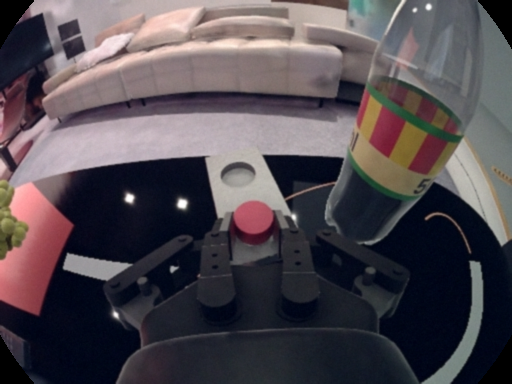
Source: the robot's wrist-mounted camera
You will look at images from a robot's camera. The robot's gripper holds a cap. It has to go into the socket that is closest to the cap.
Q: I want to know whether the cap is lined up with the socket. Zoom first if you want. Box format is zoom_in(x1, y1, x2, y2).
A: zoom_in(200, 180, 300, 280)
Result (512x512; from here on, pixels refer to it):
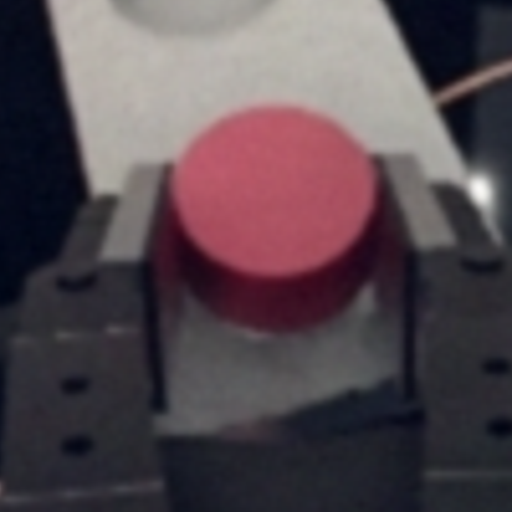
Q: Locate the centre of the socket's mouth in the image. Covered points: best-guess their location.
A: (292, 241)
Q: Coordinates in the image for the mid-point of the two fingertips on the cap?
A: (276, 234)
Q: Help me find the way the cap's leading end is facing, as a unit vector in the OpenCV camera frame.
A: [0.01, 0.61, 0.79]
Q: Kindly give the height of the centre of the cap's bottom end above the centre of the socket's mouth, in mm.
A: 10.9 mm
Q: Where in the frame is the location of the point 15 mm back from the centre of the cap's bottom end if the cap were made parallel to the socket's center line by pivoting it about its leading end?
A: (273, 188)
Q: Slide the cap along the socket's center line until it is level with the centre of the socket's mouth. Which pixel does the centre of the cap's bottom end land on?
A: (278, 274)
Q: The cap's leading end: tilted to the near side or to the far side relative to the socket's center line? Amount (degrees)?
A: Far side, 1°
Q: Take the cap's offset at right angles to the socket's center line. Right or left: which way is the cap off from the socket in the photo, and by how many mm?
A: Left, 2.4 mm
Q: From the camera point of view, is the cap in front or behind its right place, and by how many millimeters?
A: In front, 5.9 mm
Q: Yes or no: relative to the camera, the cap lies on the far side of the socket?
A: No
